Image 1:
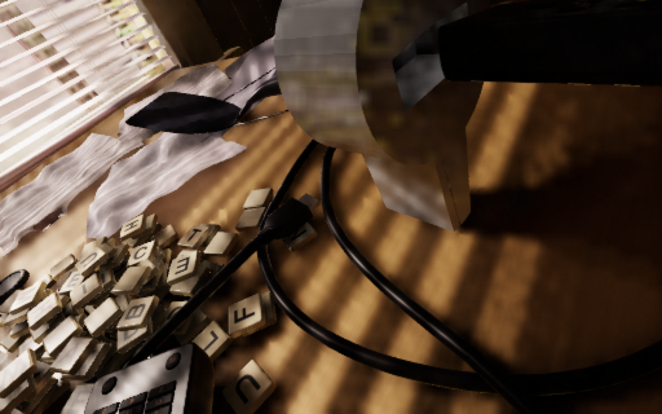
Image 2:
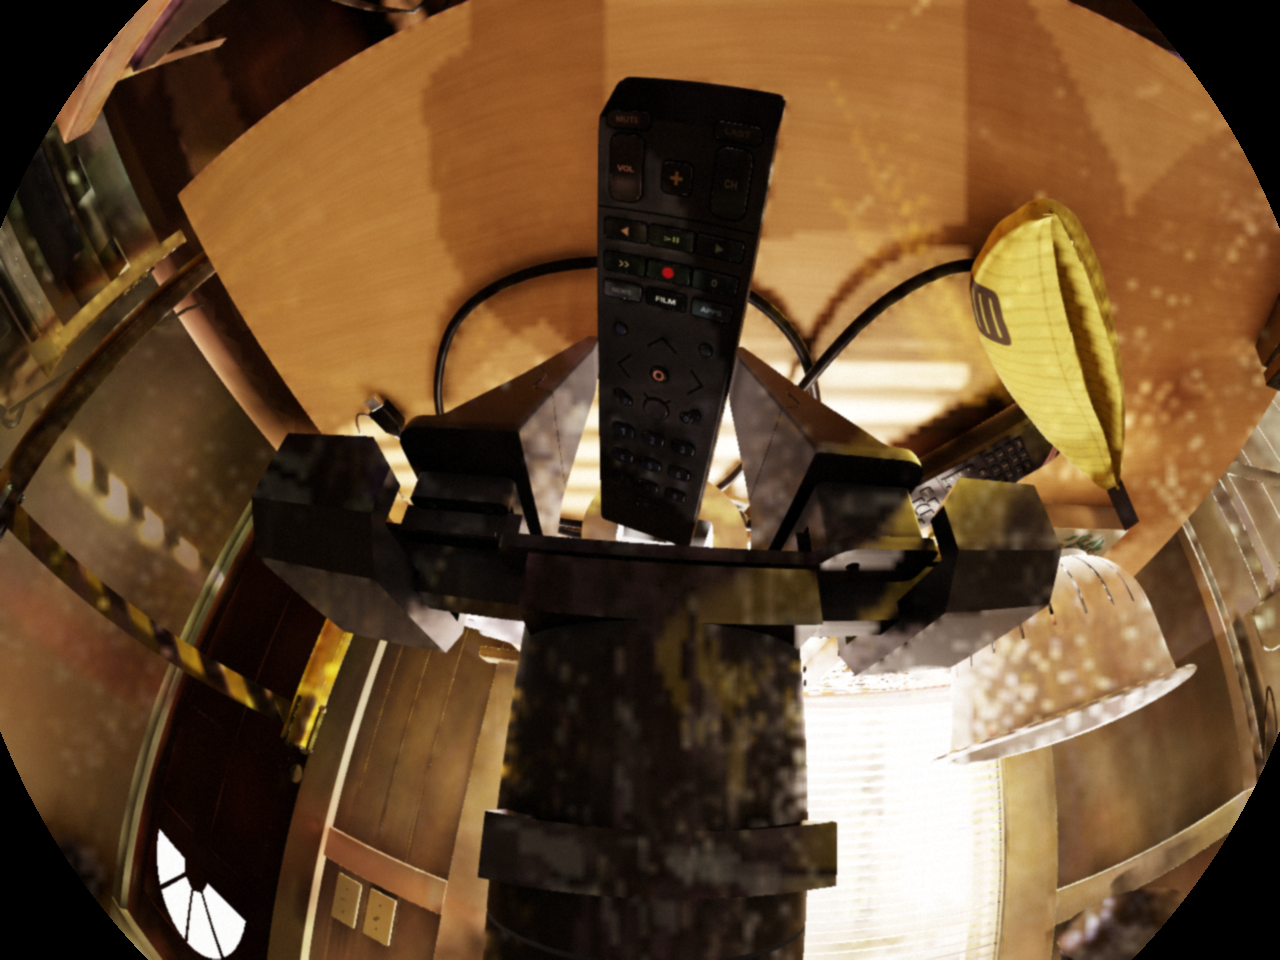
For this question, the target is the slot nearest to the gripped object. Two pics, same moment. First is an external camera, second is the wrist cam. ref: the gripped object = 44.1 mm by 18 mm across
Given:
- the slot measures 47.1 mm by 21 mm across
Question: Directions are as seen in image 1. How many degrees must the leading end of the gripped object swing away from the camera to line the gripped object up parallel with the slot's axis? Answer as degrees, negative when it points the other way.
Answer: +1.2
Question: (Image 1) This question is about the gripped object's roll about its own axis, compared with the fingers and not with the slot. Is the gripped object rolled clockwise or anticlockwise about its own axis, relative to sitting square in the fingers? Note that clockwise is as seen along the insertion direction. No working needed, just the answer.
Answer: clockwise
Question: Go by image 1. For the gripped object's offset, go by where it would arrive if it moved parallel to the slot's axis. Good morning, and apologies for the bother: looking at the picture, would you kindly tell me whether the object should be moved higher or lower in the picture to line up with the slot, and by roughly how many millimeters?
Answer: Lower, by 4 mm
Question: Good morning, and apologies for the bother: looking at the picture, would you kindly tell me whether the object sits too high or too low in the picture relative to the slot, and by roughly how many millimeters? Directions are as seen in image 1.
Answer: Too high, by 4 mm
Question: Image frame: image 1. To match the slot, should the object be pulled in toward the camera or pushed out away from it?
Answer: Pulled in
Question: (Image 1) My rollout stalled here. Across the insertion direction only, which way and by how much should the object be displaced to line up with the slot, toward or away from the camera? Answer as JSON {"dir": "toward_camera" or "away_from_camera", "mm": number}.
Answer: {"dir": "toward_camera", "mm": 7}
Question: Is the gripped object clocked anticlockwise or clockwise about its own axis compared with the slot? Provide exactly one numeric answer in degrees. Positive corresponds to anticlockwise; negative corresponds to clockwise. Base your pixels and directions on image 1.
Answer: -12.5
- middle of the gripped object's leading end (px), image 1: (470, 40)
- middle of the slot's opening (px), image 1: (436, 54)
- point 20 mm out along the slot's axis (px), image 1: (488, 53)
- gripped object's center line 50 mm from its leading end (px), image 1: (646, 30)
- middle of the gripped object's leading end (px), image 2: (650, 520)
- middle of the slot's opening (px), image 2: (666, 531)
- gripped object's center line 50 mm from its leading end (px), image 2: (658, 447)
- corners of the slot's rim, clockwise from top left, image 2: (622, 507), (714, 521), (711, 557), (615, 541)
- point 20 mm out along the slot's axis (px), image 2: (671, 507)
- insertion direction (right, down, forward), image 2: [-0.07, 0.63, 0.77]
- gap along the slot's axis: 9 mm
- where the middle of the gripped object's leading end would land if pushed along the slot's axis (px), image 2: (648, 530)
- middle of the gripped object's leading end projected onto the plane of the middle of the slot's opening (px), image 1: (448, 41)
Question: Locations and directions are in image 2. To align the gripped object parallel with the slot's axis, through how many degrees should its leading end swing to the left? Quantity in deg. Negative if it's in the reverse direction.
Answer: +1.2
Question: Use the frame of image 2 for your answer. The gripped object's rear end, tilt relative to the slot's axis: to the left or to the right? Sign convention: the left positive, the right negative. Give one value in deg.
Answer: +1.2
